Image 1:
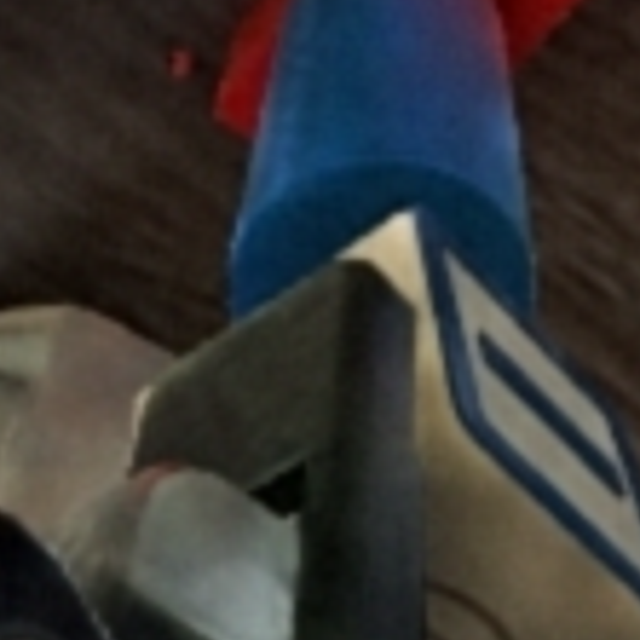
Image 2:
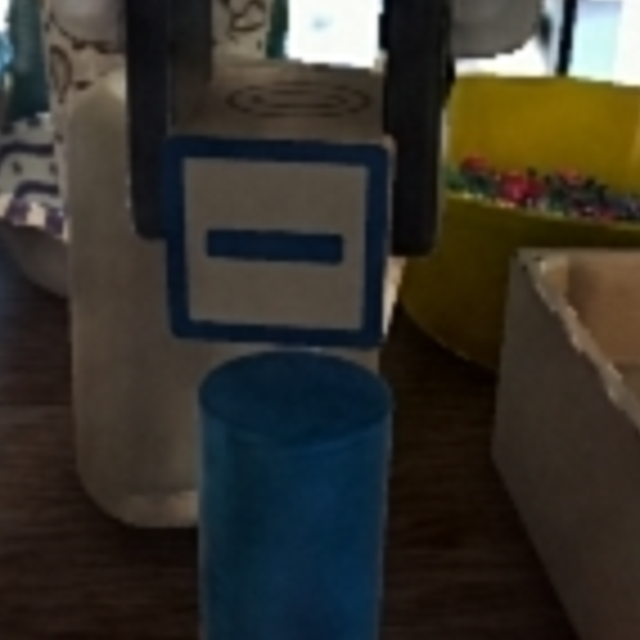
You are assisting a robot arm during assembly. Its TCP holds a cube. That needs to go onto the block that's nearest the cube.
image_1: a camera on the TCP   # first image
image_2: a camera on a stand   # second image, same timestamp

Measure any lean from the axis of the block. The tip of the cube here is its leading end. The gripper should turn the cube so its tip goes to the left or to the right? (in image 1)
So the tip goes to the right.

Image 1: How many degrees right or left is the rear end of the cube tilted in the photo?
5.6° right.
